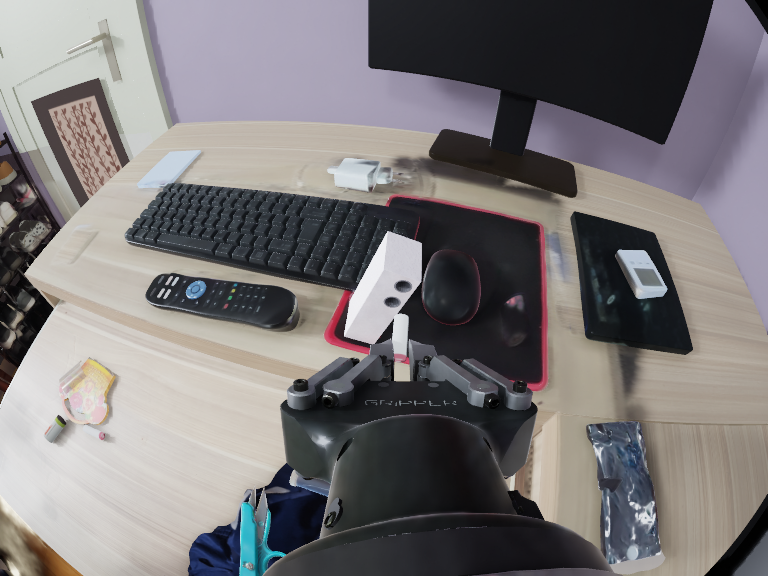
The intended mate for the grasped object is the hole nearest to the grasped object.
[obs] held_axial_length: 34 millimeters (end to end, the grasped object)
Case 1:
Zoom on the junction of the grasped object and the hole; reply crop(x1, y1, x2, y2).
crop(360, 260, 490, 390)
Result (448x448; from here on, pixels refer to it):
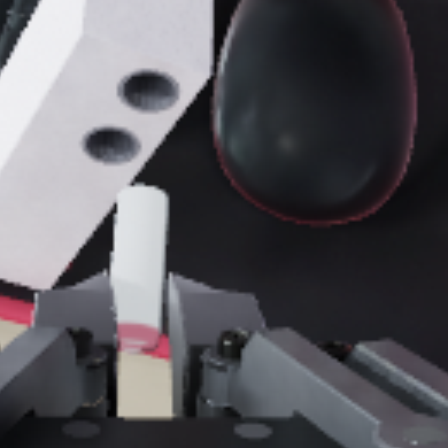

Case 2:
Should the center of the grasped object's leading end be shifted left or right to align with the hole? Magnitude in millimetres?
left, 0.1 mm

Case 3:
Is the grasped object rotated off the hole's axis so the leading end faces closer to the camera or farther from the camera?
closer

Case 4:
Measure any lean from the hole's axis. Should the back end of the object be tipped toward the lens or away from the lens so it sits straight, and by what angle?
Toward the lens, 6°

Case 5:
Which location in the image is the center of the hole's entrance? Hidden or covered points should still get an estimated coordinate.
(148, 91)

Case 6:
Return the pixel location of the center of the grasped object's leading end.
(143, 192)

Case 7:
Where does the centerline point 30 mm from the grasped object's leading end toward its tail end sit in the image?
(132, 333)

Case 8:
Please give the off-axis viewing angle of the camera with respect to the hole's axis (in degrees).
50 degrees

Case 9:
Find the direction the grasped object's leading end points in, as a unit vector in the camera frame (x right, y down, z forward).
[0.09, -0.83, 0.55]

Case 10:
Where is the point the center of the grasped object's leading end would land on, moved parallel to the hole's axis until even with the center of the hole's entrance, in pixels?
(149, 92)

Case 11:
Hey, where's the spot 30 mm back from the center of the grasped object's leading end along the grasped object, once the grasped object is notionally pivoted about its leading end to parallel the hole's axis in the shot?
(134, 325)

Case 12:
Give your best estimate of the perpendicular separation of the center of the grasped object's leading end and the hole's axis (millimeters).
0.3 mm
